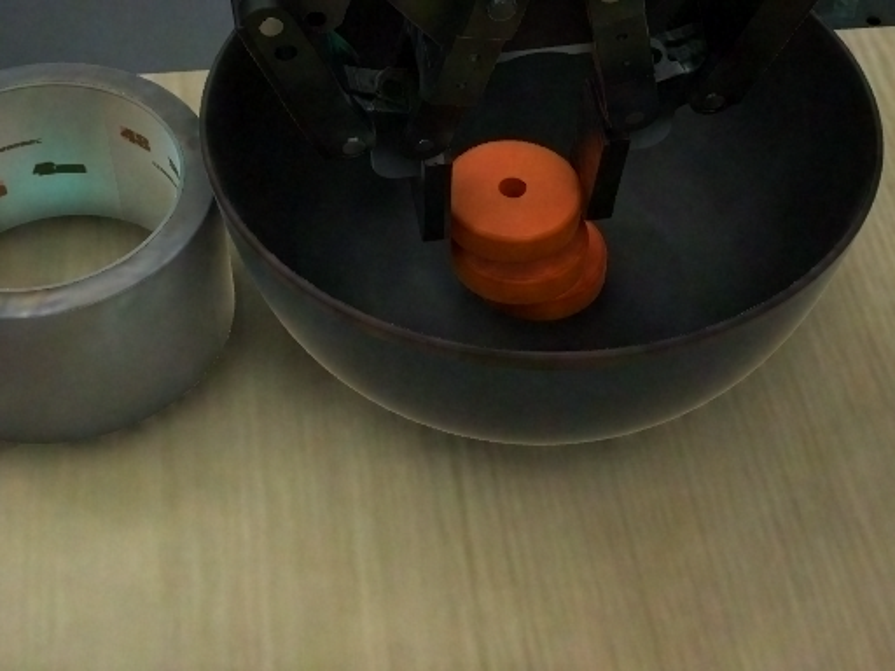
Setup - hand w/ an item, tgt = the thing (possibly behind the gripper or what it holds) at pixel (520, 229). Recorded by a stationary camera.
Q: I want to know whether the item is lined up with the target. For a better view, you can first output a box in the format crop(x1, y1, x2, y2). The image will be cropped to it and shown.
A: crop(360, 50, 680, 370)
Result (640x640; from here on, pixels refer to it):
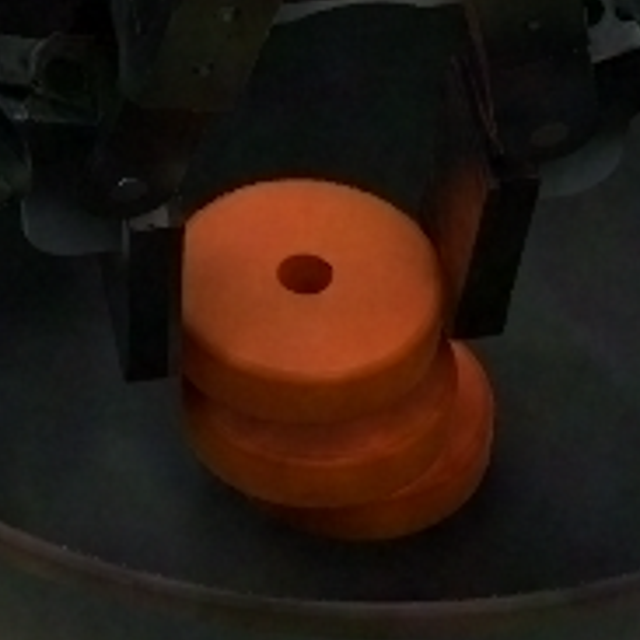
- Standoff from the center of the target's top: 4 mm
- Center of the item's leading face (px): x=300, y=326
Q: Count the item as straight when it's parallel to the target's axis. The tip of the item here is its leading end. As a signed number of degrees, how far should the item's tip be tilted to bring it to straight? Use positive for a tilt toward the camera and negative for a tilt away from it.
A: +3.7°
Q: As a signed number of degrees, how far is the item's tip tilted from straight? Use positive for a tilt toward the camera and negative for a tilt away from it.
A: -3.7°
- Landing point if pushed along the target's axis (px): x=299, y=346
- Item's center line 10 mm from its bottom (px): x=304, y=275
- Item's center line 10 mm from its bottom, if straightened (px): x=303, y=271
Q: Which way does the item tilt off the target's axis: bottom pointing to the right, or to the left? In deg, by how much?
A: Left, 1.1 deg
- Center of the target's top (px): x=320, y=358
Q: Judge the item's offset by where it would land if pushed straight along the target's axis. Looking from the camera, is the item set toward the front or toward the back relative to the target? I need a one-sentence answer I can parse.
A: It is set toward the back.
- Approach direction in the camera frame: [-0.01, 0.68, 0.73]
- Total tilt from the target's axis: 3.9 deg
